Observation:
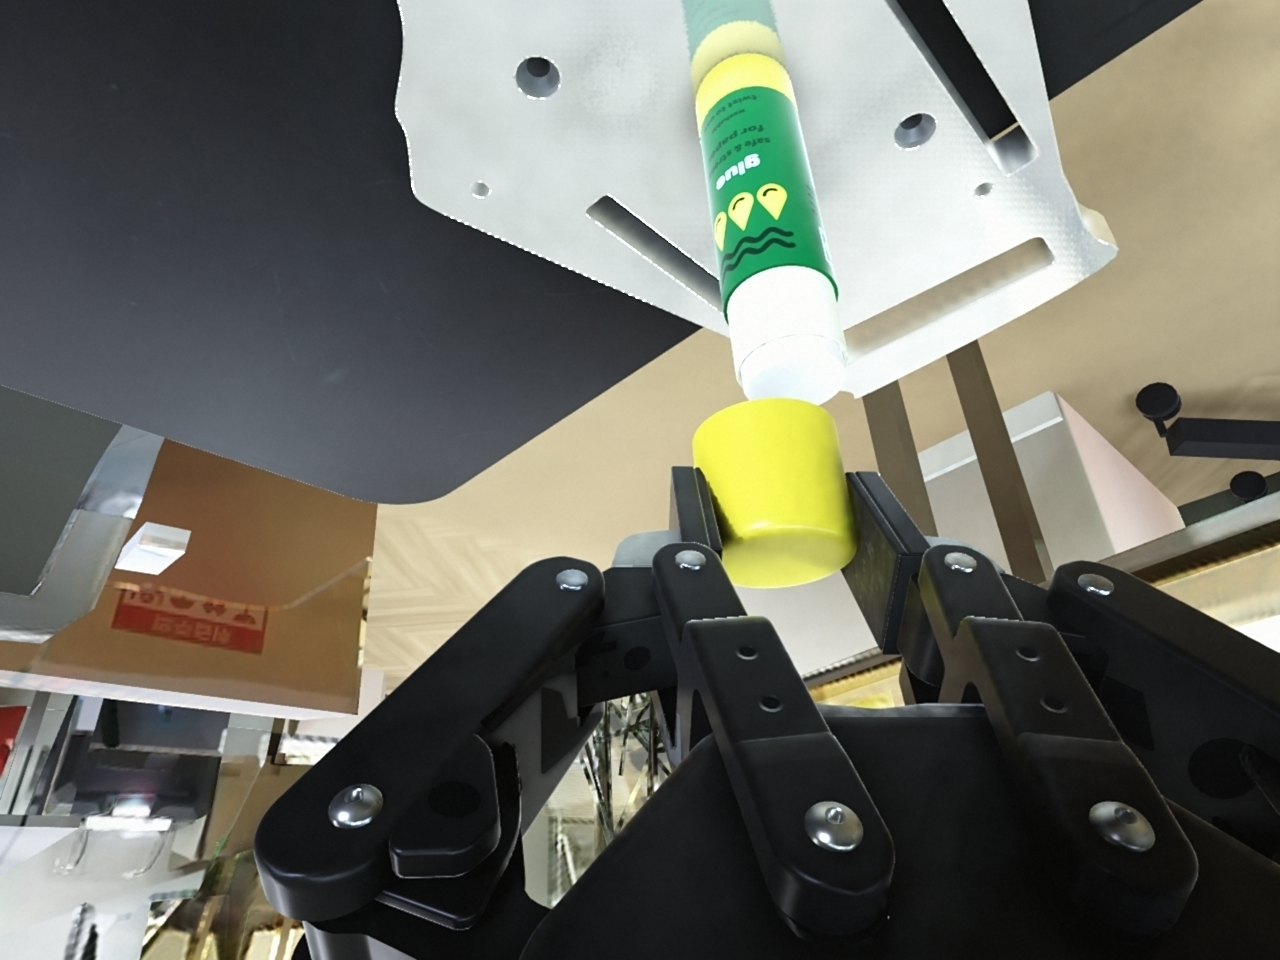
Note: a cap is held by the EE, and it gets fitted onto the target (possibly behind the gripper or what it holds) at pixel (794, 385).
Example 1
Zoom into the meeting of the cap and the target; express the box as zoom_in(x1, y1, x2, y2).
zoom_in(630, 210, 990, 570)
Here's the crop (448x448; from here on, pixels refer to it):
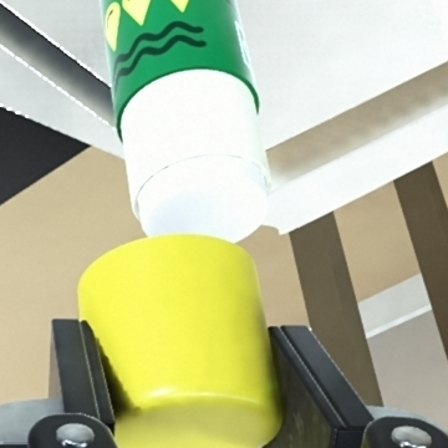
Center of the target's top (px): (205, 218)
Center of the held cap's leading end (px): (166, 284)
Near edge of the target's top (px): (200, 179)
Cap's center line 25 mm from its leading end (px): (183, 413)
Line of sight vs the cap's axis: 58 degrees
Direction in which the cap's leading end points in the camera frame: [-0.04, -0.87, 0.50]
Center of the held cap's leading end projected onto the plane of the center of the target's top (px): (153, 195)
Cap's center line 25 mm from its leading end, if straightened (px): (185, 413)

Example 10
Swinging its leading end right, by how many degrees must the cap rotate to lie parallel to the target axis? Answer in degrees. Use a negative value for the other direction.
0

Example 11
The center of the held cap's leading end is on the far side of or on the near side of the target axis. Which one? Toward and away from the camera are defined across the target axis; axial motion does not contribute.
Near side

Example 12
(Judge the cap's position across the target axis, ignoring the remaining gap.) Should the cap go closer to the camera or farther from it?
Farther
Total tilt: 1 degree
